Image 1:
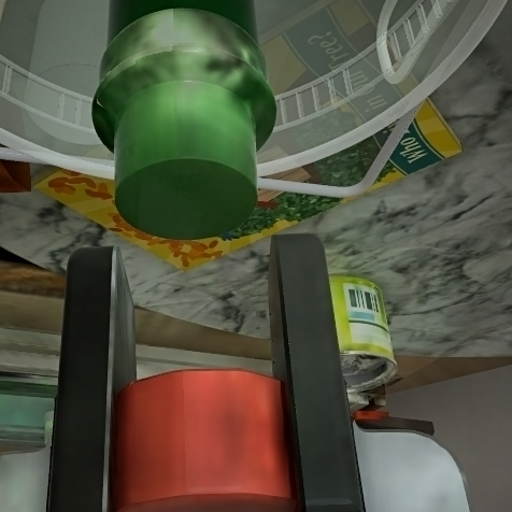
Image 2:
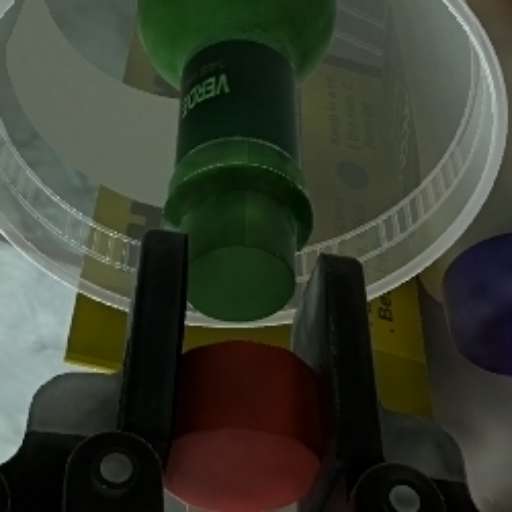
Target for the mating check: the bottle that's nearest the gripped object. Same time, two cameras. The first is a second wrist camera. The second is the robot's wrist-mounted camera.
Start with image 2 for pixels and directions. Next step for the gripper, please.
Move the gripped object 7.4 mm further from the camera. Then guide it straight on.
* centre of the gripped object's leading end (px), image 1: (203, 399)
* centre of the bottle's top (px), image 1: (187, 203)
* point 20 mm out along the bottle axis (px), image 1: (190, 332)
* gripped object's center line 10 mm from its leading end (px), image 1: (206, 477)
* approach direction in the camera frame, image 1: [-0.05, -0.86, 0.51]
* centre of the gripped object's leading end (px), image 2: (239, 387)
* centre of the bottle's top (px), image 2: (237, 285)
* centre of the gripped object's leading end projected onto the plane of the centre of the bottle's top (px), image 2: (240, 256)
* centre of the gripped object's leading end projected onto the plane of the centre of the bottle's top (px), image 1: (197, 230)
